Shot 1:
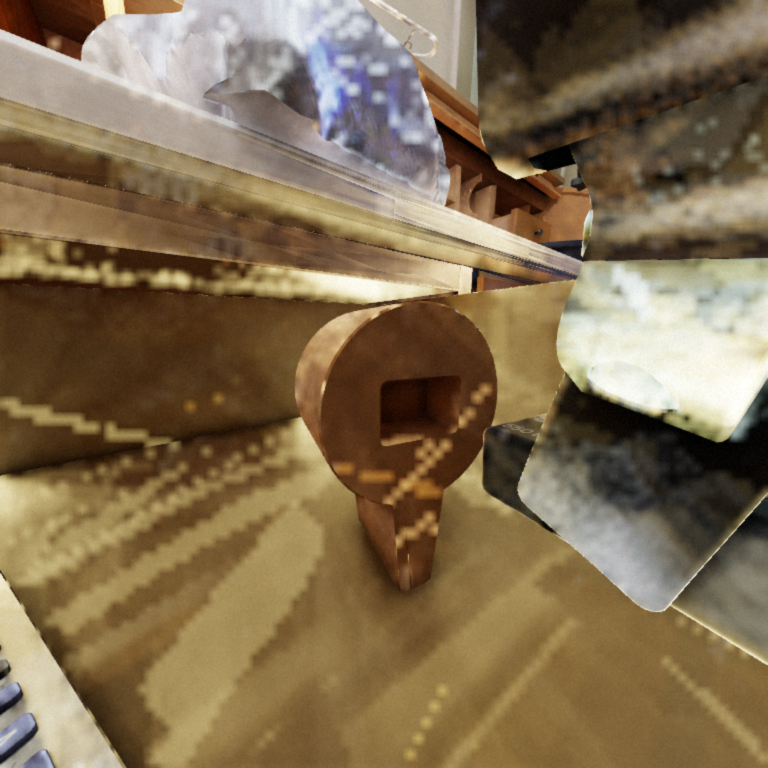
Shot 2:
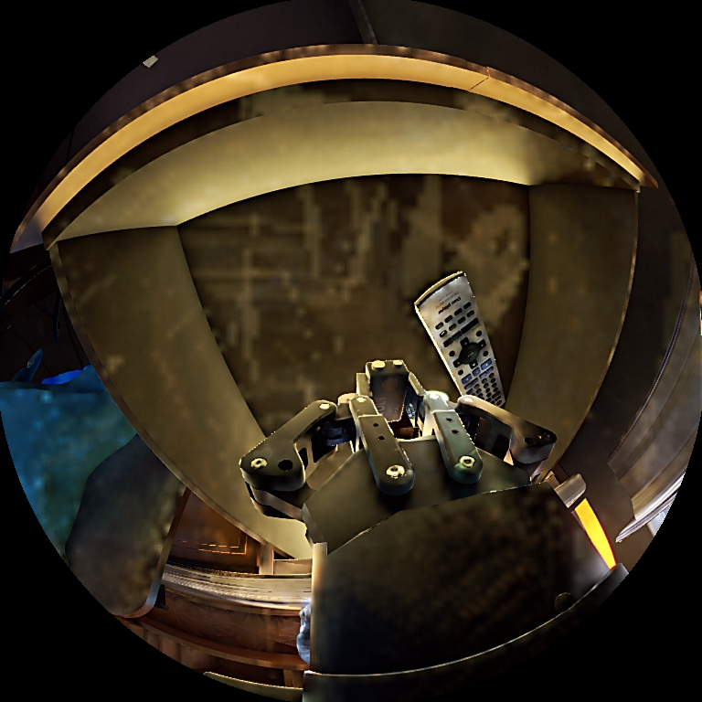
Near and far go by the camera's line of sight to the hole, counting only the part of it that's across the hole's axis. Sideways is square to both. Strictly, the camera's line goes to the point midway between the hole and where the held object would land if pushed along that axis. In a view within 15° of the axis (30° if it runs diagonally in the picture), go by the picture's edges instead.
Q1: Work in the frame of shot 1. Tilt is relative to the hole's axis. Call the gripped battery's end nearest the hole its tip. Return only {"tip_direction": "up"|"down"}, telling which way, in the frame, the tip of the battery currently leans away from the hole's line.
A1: {"tip_direction": "down"}
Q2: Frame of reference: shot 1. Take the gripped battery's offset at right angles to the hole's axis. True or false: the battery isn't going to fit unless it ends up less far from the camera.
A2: True
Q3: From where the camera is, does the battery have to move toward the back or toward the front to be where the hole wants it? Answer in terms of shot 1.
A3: front
